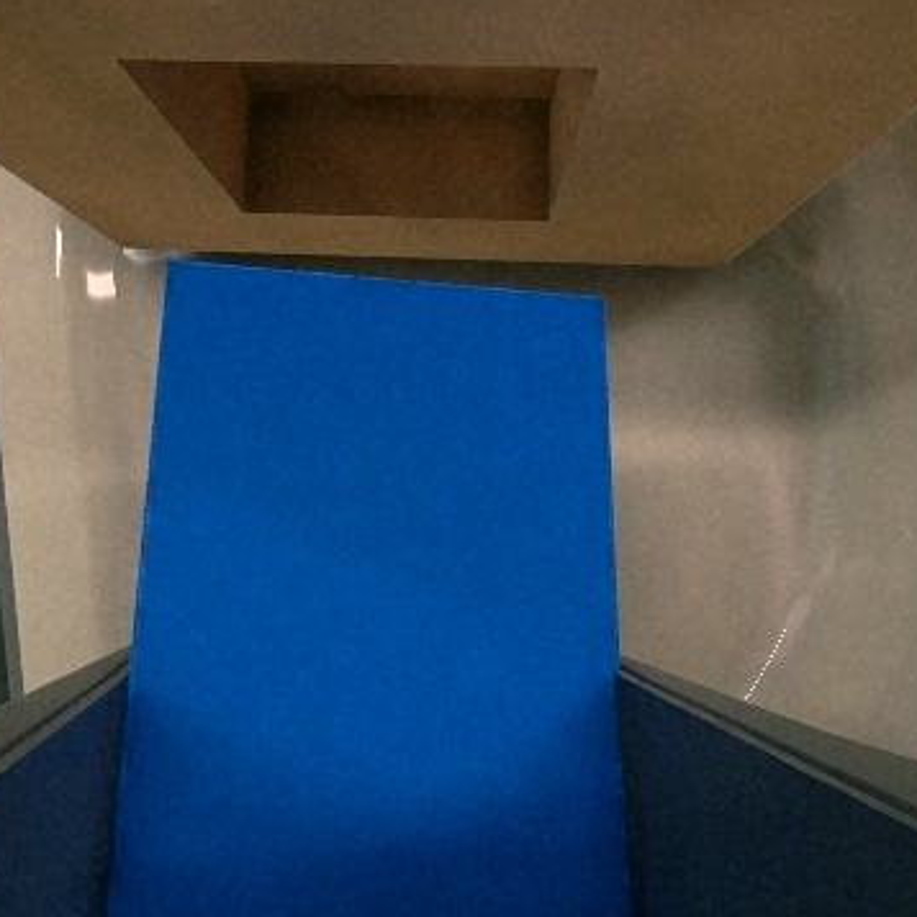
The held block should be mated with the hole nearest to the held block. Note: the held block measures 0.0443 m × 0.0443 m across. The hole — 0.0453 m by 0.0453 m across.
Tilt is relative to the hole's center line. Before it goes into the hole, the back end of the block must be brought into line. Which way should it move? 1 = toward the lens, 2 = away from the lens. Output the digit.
2
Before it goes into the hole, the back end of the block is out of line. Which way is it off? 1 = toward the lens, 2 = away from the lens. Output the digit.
1
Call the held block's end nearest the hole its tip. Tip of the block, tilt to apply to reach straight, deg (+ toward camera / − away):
12.4°
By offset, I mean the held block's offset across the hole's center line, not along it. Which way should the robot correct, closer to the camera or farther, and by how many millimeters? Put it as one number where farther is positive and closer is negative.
-4.5 mm
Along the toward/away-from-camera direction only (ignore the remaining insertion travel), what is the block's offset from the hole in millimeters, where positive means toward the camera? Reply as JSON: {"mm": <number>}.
{"mm": -4.5}
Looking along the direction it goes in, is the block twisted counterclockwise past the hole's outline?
No.
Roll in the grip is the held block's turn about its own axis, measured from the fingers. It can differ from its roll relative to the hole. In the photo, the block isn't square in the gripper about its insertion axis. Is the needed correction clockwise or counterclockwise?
Counterclockwise
